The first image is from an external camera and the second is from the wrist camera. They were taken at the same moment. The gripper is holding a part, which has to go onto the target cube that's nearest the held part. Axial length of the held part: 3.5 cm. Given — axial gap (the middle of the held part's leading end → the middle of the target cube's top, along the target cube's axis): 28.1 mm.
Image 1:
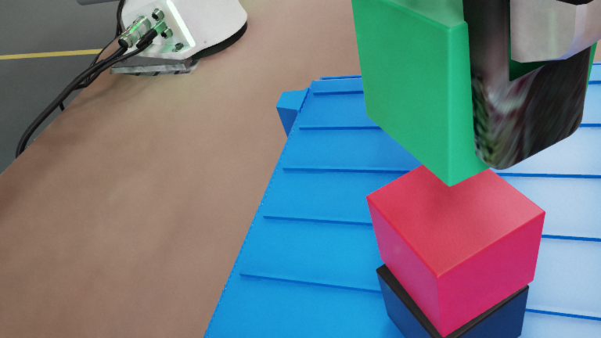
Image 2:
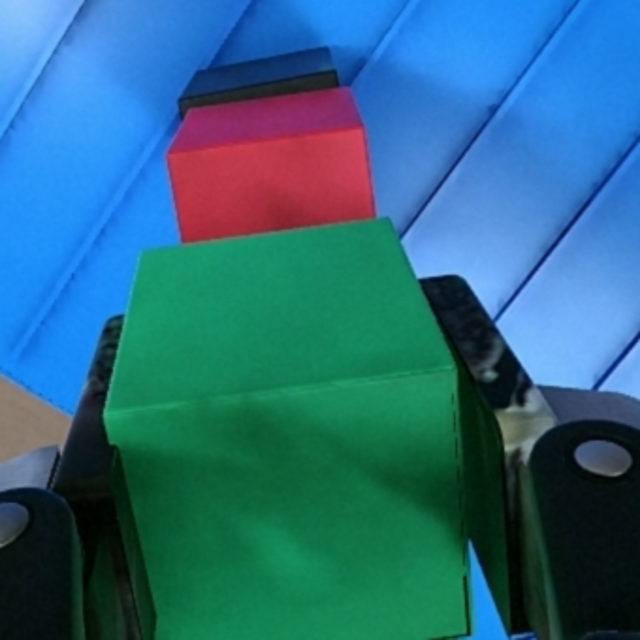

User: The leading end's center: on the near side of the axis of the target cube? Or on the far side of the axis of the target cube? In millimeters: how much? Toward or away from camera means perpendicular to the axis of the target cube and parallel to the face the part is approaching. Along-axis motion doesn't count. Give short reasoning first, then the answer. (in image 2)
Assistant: Image 2: leading end at (280,340), target cube at (278,234)
Image 1: leading end at (463,120), target cube at (449,202)
Let g be the gap along the axis, d the offset away from image 2's camera, and s the offset to the right in image 2
s ≈ 0.8 mm
In image 2 it looks 15.3 mm out along the axis: 0.37 g + 0.93 d - 0.01 s = 15.3
In image 1 it looks 20.2 mm out along the axis: 0.64 g + 0.35 d + 0.69 s = 20.2
Solving: g = 27.7 mm, d = 5.4 mm
Final answer: far side, 5.4 mm

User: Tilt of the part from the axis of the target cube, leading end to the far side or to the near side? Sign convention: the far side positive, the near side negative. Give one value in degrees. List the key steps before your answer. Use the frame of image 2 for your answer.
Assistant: If it were straight, the part would be seen about 29° from end-on
It's seen about 33° from end-on
Its rear end leans 33 - 29 = 4° to the far side, so its leading end points to the near side
Final answer: -4

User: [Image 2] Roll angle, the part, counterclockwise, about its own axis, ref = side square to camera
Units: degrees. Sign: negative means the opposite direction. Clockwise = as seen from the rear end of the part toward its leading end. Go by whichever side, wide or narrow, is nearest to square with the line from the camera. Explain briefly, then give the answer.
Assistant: Across its leading end, its midline runs from (160,356) to (399,324)
Square to the camera, that would run from (159,353) to (400,327)
So it's rolled about 2° counterclockwise
Final answer: +2

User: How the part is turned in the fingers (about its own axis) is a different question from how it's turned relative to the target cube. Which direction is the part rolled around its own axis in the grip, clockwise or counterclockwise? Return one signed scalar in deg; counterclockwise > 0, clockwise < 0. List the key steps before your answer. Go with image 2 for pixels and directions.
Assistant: Across its leading end, its midline runs from (160,356) to (399,324)
Square in the fingers, that would run from (160,359) to (399,322)
So it's rolled about 1° clockwise
Final answer: -1

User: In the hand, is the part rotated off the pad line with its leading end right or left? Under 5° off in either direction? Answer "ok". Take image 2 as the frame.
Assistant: ok

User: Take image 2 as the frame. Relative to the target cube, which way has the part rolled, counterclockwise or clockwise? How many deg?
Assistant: clockwise, 1°

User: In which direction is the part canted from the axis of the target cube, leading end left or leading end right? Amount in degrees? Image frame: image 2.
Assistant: left, 4°
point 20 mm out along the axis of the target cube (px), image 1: (446,153)
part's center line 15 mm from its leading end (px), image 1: (464,66)
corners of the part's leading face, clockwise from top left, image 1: (366,116), (474,70), (580,125), (449,188)
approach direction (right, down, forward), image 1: [0.25, 0.69, 0.68]
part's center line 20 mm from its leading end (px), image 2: (289,434)
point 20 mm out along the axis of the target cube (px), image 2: (276,282)
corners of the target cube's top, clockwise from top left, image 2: (163,152), (365,124), (389,312), (197,336)
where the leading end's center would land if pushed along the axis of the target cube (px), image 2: (281,261)
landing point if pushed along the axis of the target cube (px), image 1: (464,194)

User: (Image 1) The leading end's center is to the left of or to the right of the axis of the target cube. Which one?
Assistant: right

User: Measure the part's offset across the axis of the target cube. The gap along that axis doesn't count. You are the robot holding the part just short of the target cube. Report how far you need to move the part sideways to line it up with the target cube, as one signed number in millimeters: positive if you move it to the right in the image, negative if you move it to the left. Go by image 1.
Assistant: -4.3 mm
